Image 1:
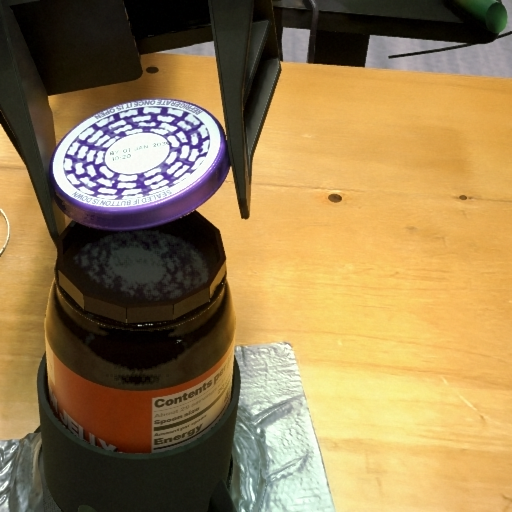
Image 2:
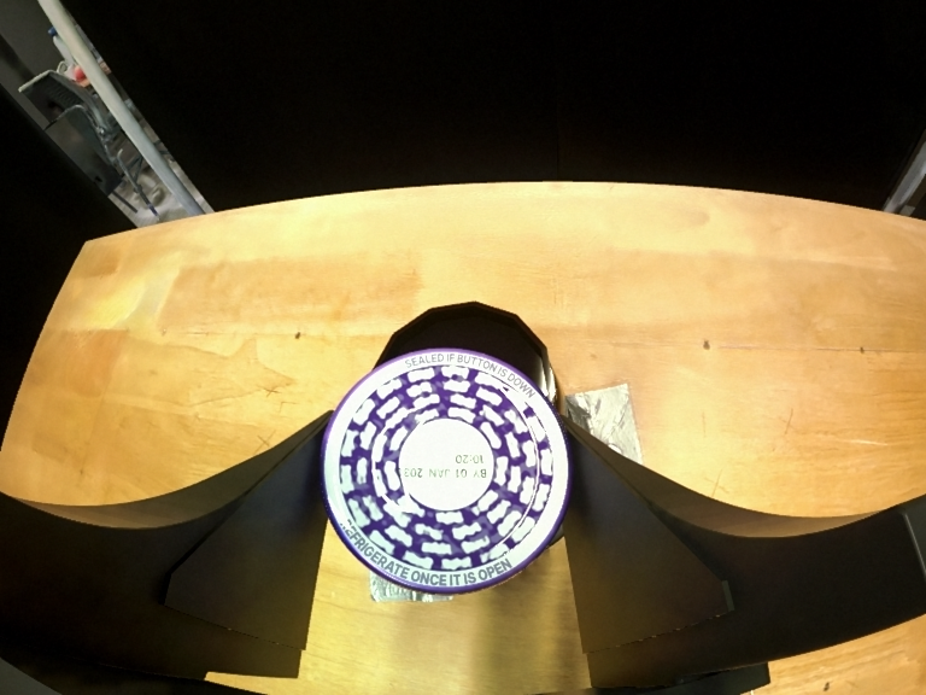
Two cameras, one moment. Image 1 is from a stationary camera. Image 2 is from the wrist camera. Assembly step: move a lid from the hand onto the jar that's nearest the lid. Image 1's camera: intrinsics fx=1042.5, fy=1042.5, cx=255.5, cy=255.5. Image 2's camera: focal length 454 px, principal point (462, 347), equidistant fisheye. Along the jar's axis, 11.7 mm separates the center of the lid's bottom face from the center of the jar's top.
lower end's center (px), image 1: (141, 170)
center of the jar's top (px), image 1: (141, 248)
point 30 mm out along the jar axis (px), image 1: (141, 181)
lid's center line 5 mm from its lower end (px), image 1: (139, 159)
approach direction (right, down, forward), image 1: [-0.07, 0.75, 0.66]
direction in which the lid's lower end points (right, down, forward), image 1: [0.14, 0.72, 0.68]
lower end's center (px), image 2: (446, 470)
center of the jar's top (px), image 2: (458, 382)
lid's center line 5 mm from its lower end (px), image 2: (446, 466)
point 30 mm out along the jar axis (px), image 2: (436, 337)
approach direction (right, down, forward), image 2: [0.17, 0.45, 0.88]
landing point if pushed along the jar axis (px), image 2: (454, 478)
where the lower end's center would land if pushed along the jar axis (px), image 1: (141, 195)

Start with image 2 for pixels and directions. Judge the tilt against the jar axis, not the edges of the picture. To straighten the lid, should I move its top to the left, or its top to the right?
Top to the left

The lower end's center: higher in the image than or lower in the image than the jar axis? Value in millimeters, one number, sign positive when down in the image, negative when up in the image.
+30

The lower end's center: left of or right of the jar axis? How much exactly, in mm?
left, 1 mm

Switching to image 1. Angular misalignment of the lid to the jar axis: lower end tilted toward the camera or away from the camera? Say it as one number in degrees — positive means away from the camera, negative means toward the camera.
+1
